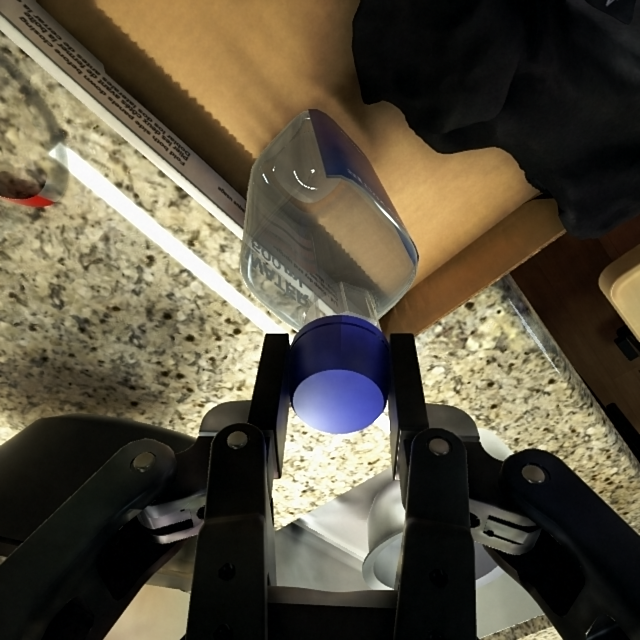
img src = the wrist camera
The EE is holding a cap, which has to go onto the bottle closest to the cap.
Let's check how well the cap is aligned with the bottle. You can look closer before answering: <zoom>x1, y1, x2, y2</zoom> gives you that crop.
<zoom>260, 270, 420, 430</zoom>
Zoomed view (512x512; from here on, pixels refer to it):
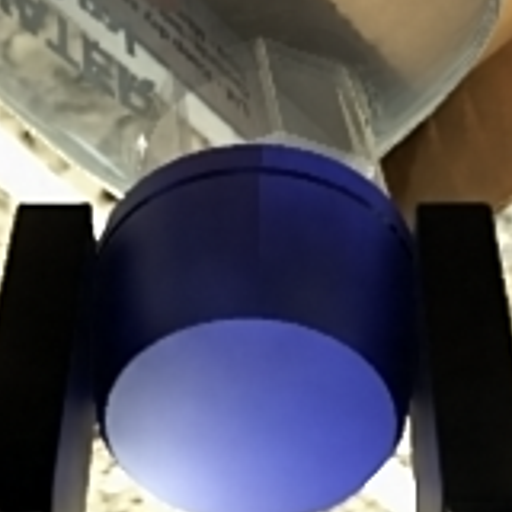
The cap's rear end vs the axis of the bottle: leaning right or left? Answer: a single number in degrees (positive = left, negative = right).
8
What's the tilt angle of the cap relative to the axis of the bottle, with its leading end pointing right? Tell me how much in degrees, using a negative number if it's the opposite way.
8
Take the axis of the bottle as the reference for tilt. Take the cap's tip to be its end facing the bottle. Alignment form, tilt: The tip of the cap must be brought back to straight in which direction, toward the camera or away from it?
The tip must be brought back 2° toward the camera.
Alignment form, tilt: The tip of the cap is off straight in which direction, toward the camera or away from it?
The tip is off straight by 2° away from the camera.
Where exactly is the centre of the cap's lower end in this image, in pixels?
(254, 269)
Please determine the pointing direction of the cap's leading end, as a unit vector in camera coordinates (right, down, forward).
[0.06, -0.58, 0.81]
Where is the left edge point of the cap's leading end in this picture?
(96, 284)
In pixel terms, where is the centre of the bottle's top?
(271, 238)
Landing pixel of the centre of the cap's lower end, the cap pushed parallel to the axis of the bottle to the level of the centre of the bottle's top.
(249, 242)
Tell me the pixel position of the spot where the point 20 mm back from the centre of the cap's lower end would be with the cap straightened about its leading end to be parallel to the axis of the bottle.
(280, 418)
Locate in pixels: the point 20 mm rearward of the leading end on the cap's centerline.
(249, 415)
